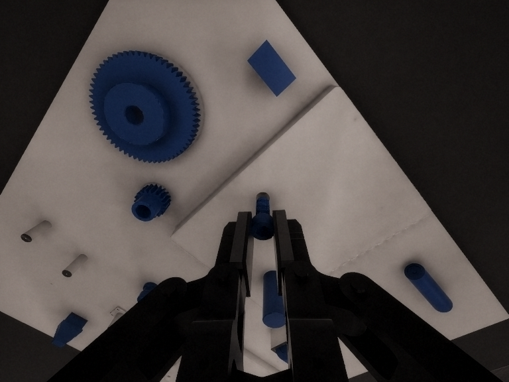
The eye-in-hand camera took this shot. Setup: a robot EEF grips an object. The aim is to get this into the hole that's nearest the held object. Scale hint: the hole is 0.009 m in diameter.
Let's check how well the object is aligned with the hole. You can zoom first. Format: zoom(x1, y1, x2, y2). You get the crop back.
zoom(230, 150, 330, 250)
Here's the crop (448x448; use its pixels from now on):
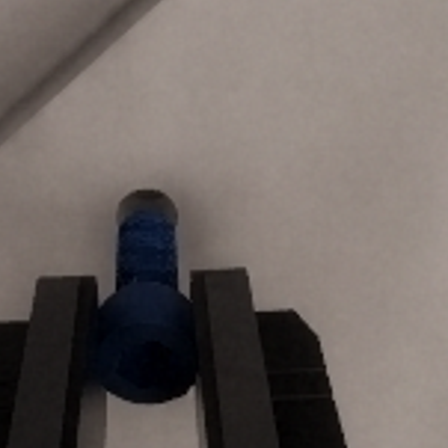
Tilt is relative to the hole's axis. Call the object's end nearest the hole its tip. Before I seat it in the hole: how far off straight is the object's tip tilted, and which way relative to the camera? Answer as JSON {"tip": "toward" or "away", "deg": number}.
{"tip": "toward", "deg": 4}
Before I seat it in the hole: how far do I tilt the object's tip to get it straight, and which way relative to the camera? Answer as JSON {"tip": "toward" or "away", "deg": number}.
{"tip": "away", "deg": 4}
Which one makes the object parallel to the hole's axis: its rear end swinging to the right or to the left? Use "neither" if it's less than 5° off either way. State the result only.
neither
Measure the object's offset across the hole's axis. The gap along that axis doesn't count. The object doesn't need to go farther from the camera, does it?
Yes, it does.
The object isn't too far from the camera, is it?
No, it isn't.
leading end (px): x=146, y=233
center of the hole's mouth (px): x=146, y=217
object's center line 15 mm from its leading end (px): x=145, y=297
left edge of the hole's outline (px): x=116, y=215
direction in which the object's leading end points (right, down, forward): [0.04, -0.51, 0.86]
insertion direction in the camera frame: [0.05, -0.45, 0.89]
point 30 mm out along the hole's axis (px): x=142, y=334
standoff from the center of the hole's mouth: 6.3 mm
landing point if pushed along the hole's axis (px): x=147, y=212
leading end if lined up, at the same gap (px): x=145, y=238
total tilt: 4°
